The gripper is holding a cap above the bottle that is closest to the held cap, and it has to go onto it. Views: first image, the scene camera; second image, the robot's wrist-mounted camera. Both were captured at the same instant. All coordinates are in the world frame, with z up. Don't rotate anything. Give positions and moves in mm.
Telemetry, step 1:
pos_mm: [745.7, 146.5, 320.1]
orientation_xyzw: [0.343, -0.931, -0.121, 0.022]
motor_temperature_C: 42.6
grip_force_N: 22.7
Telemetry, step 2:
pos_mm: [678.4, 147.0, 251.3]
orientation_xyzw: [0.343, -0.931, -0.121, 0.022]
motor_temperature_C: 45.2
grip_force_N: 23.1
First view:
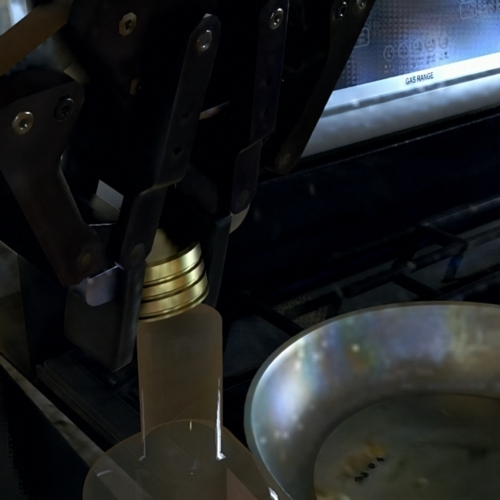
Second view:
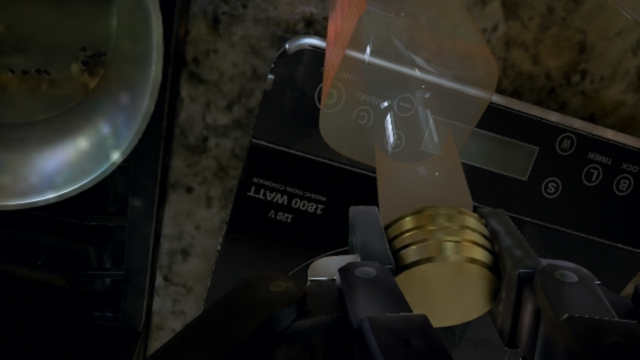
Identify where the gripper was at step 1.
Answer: [745.7, 146.5, 320.1]
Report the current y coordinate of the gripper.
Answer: 147.0
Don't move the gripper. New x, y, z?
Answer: [678.4, 147.0, 251.3]
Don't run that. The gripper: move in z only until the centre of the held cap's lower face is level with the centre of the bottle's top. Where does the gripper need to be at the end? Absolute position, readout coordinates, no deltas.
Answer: [678.4, 147.0, 246.0]
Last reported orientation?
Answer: [0.343, -0.931, -0.121, 0.022]
